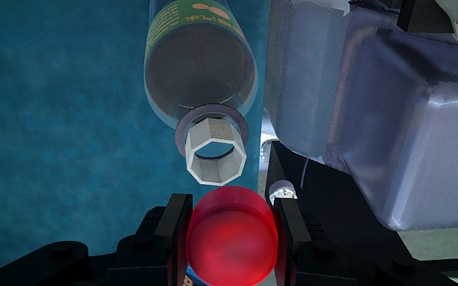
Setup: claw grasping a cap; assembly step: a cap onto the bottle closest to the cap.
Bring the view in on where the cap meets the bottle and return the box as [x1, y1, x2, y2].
[150, 86, 350, 286]
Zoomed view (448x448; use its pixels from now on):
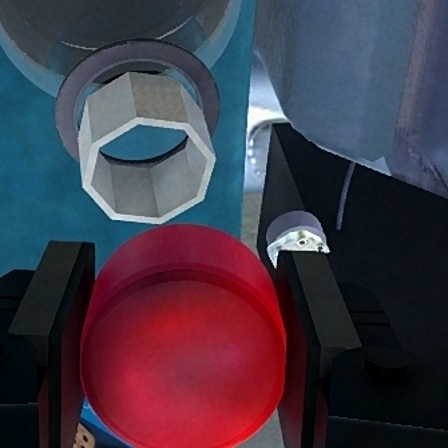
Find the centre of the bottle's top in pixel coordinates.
(149, 172)
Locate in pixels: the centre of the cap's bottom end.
(183, 313)
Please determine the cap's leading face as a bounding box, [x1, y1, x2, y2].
[89, 224, 277, 399]
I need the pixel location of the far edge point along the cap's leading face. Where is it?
(196, 399)
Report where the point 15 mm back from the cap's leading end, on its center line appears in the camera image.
(183, 355)
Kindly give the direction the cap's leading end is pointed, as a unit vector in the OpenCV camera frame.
[0.01, -0.22, 0.98]
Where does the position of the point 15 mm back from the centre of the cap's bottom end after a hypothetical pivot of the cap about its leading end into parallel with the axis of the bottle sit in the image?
(197, 385)
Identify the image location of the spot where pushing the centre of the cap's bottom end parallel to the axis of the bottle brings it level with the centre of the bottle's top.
(160, 195)
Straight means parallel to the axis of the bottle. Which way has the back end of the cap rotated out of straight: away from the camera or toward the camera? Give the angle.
Toward the camera, 22°
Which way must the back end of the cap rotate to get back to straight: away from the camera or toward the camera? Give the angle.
Away from the camera, 22°
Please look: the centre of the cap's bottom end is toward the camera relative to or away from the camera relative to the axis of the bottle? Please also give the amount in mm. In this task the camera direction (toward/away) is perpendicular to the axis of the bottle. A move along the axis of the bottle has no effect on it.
Away, 5 mm
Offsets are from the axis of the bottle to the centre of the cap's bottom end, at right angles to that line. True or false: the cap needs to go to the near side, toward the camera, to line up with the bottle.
True
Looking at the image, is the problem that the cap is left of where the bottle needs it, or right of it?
It's right of it.
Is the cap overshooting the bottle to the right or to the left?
right
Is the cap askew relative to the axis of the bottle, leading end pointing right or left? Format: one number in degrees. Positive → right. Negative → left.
4
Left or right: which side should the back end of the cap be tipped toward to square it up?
Right
